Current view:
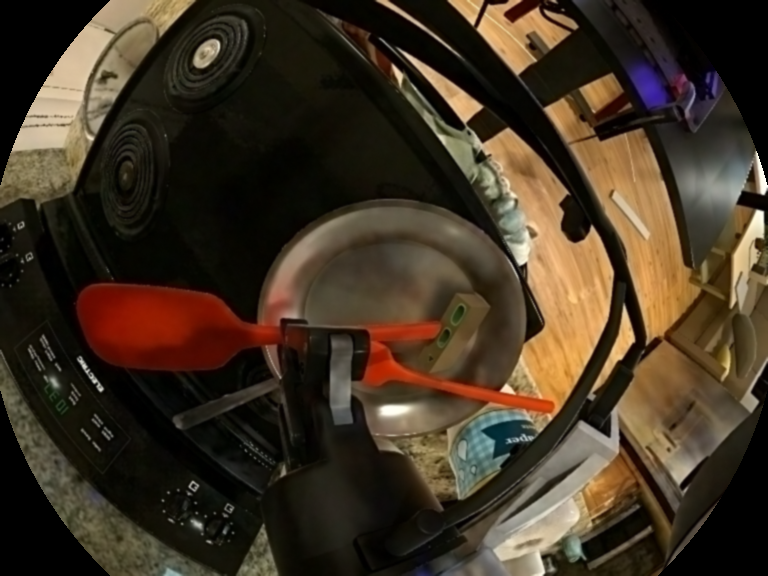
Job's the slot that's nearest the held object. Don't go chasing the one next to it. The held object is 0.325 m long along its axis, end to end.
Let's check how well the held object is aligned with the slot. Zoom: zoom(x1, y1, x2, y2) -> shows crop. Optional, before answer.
zoom(370, 280, 470, 380)
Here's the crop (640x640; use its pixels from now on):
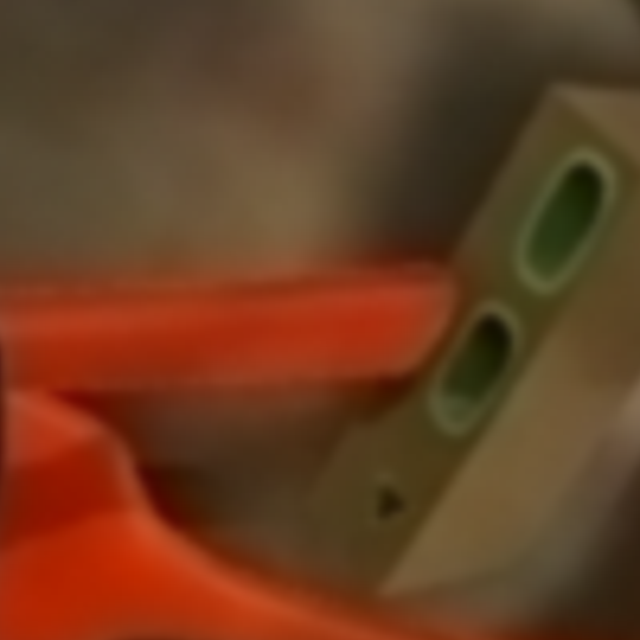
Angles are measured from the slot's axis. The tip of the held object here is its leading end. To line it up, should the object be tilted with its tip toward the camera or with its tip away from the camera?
Tilt it 4° with its tip away from the camera.
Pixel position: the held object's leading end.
[436, 317]
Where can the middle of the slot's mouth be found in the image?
[473, 369]
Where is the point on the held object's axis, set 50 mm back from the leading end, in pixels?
[196, 332]
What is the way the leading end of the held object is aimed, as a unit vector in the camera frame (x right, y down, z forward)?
[0.83, 0.05, 0.55]
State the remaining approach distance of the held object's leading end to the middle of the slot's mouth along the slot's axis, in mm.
9.3 mm
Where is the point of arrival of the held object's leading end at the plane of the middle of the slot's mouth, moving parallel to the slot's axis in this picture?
[472, 315]
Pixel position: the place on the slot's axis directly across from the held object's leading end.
[438, 373]
